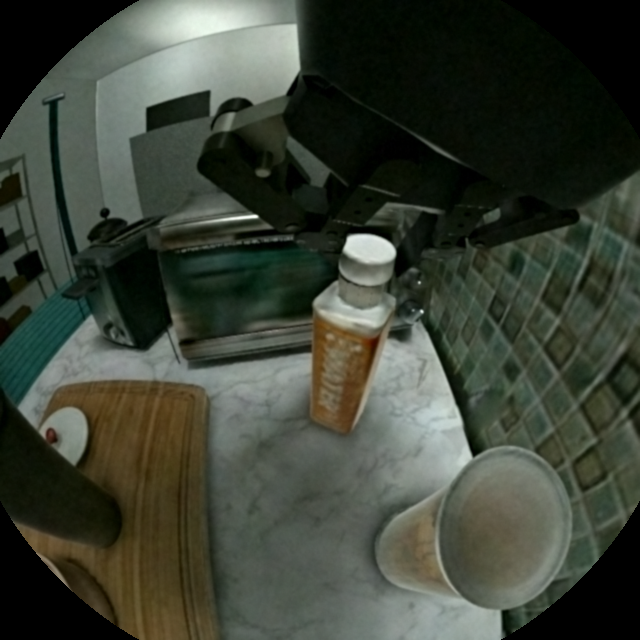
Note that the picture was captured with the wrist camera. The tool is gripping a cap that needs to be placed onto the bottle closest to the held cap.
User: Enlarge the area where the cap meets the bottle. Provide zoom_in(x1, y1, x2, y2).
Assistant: zoom_in(320, 200, 420, 300)
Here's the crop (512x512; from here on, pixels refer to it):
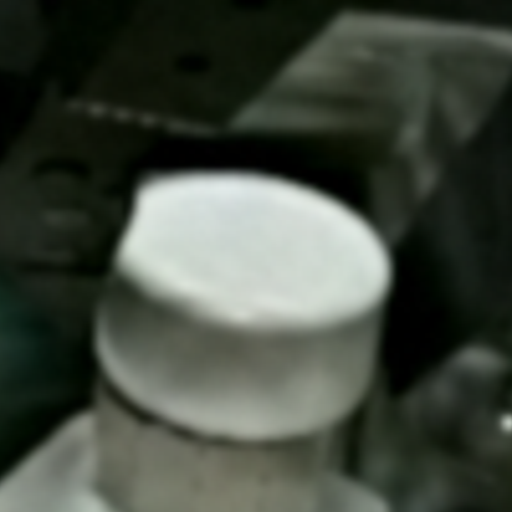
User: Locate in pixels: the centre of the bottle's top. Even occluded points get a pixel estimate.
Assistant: (217, 388)
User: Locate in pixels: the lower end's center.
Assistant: (233, 355)
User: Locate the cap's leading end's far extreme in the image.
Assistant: (244, 282)
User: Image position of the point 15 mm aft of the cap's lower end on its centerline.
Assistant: (247, 272)
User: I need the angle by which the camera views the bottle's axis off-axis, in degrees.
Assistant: 64
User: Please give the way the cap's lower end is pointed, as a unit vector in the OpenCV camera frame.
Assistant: [-0.02, 0.67, 0.74]
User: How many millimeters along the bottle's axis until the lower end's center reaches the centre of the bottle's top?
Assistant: 5.1 mm
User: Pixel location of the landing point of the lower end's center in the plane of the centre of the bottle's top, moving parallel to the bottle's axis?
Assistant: (229, 384)
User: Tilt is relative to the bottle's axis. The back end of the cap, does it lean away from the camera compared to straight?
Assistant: No
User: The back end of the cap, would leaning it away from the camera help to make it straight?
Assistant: Yes
